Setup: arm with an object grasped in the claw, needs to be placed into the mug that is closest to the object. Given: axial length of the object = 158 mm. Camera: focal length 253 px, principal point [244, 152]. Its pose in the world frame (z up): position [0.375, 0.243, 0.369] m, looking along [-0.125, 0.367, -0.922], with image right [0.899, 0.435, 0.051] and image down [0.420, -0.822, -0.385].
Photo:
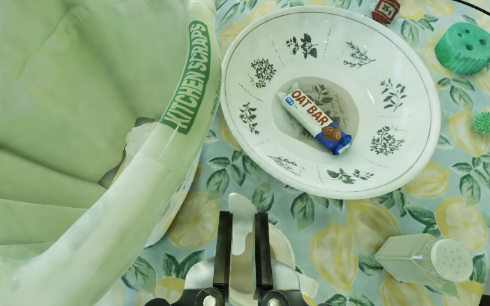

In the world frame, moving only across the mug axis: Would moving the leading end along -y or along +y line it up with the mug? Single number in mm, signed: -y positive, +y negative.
-1.2
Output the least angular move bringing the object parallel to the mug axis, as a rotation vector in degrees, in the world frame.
[7, 3, 0]
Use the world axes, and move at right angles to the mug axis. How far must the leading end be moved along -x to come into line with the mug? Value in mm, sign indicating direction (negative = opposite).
-19.3
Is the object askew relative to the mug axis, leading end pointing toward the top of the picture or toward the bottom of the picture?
down
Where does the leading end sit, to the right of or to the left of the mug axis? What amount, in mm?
17.9 mm left
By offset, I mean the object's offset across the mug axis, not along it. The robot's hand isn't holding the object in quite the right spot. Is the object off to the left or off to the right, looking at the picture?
It's off to the left.
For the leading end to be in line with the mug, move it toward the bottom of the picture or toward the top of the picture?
down
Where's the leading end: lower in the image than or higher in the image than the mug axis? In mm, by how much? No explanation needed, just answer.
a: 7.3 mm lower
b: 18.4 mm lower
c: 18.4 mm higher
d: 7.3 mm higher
d
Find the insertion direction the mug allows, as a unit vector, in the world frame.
[0.00, 0.00, -1.00]
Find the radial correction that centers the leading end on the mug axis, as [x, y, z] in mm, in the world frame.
[19.3, 1.2, 0.0]
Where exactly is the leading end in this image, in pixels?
[236, 254]
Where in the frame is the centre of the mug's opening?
[254, 262]
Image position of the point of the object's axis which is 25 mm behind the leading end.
[237, 249]
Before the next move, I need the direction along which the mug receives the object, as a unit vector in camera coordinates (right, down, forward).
[-0.05, 0.38, 0.92]
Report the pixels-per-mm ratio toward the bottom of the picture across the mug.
1.1
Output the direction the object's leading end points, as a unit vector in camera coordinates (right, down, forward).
[-0.05, 0.51, 0.86]
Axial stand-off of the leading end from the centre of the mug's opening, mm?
Hard to tell from nearly end-on: roughly 2 to 30 mm. A look from the side would help.
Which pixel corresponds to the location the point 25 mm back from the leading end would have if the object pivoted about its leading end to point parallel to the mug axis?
[237, 253]
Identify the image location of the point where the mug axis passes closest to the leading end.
[255, 262]
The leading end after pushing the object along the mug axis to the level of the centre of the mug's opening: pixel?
[236, 254]
